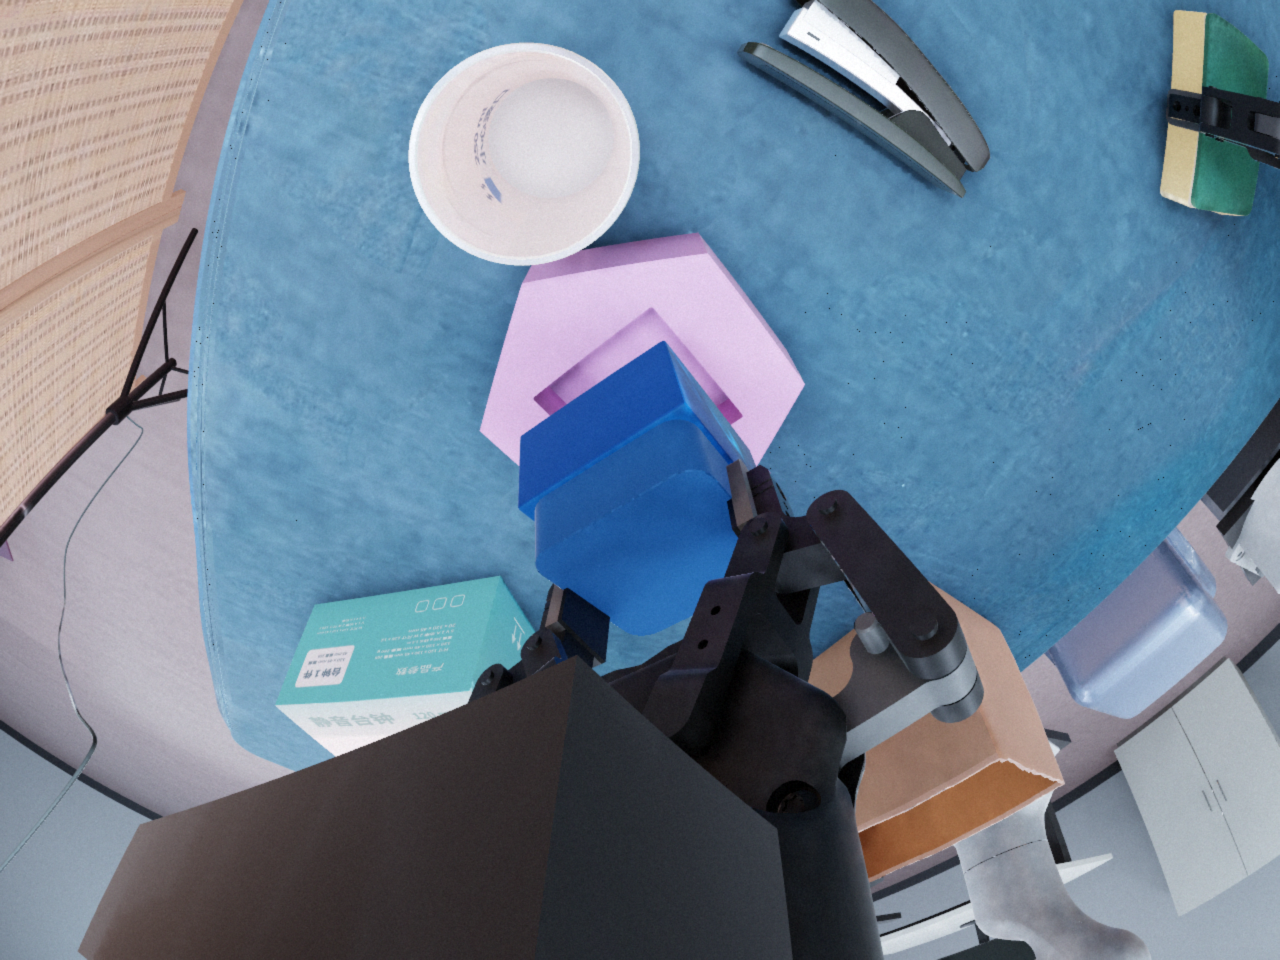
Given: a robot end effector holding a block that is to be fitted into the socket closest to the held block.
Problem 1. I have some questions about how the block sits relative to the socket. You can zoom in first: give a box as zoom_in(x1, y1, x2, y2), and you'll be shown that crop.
zoom_in(410, 40, 980, 610)
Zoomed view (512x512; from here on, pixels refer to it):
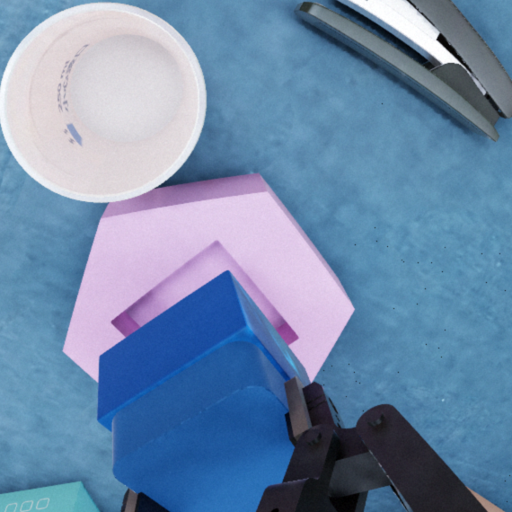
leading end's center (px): (206,362)
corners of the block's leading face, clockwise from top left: (97,356), (228,268), (306,369), (189,436)
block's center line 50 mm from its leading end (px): (224,450)
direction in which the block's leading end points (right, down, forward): [-0.13, -0.67, 0.73]
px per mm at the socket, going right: 1.9
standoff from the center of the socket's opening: 49.8 mm
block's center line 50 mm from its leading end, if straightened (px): (208,440)
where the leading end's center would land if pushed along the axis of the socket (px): (204,308)
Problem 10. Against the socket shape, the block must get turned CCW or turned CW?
CCW
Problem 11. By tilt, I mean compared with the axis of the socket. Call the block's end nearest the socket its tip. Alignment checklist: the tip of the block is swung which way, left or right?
left
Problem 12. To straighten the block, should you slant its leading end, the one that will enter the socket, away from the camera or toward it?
away
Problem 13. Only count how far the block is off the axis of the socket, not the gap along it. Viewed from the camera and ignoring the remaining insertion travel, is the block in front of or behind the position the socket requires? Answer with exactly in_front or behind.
in_front
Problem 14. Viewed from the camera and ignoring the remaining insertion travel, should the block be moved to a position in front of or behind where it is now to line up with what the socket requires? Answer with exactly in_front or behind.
behind
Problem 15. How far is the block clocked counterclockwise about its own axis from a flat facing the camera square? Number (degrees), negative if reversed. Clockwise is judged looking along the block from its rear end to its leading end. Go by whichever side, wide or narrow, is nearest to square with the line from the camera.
26
